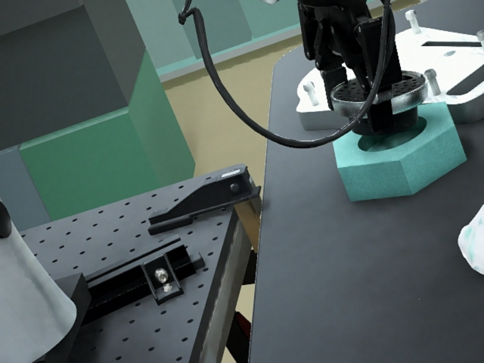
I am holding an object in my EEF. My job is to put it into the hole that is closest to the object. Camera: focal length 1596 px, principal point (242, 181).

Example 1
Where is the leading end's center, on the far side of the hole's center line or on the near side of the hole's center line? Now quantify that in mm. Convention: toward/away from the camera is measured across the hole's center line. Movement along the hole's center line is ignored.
Unclear from this view: probably between 4 mm to the far side and 15 mm to the far side. A closer look or another angle would help.
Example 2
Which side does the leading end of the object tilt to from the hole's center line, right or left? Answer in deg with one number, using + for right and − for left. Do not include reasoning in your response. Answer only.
-10.5
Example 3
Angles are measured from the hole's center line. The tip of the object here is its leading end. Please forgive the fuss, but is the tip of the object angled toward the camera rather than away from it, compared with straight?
Yes
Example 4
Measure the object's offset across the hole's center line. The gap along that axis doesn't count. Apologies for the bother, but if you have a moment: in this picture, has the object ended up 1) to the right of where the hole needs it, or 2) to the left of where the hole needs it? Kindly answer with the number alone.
2
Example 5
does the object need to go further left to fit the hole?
no
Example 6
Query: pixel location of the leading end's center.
(384, 124)
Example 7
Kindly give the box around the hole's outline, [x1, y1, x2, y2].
[357, 115, 426, 151]
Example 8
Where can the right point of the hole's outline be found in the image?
(427, 120)
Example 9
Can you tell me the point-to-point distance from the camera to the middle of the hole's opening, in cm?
145.7 cm
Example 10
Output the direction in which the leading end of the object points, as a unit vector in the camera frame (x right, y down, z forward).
[0.18, 0.93, 0.32]
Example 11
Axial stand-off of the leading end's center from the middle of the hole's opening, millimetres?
8 mm
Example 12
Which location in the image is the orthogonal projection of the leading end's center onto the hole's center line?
(389, 125)
